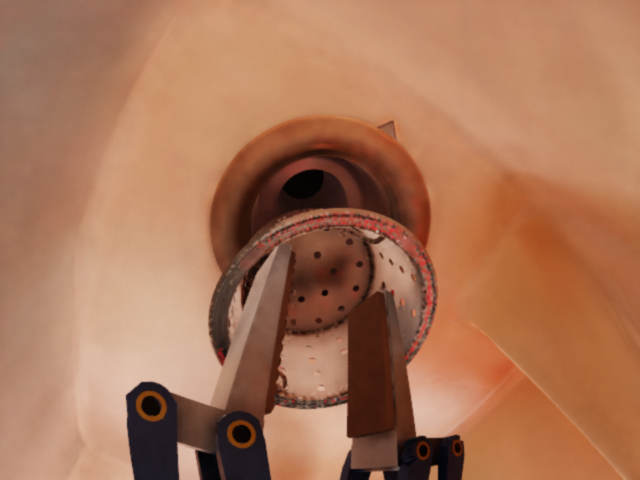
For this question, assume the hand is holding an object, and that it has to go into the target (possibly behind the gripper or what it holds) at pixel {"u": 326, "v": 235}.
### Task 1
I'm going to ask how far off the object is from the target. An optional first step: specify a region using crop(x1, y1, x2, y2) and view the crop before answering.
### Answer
crop(130, 70, 490, 430)
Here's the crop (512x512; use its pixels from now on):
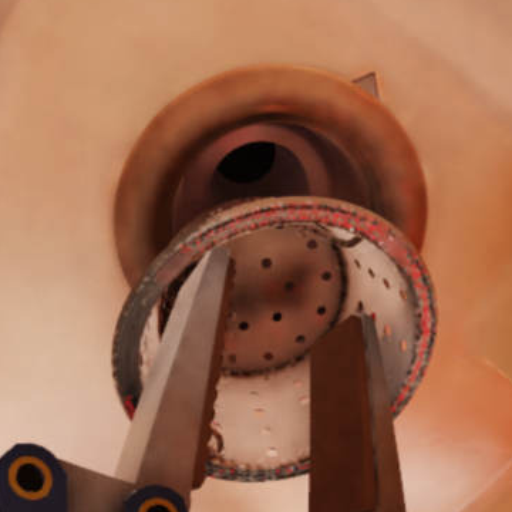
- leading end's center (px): x=254, y=294
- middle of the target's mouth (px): x=279, y=235
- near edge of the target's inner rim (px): x=244, y=103
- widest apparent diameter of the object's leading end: 196 px
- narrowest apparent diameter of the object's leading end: 175 px
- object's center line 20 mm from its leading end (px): x=268, y=325
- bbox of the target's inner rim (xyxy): [145, 100, 401, 344]
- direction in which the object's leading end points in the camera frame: [-0.23, -0.30, 0.93]
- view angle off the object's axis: 27 degrees
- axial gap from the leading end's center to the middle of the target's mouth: 15.2 mm
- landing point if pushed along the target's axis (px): x=250, y=273

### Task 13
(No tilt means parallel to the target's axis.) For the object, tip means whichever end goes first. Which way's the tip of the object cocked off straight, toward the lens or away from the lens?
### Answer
Away

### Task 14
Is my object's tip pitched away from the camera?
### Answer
Yes.

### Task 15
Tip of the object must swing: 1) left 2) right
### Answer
2

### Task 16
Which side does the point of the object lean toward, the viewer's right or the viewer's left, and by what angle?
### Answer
The viewer's left, 7°

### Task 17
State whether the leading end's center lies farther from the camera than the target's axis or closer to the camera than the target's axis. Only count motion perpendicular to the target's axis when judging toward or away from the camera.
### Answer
farther
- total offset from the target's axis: 17.1 mm
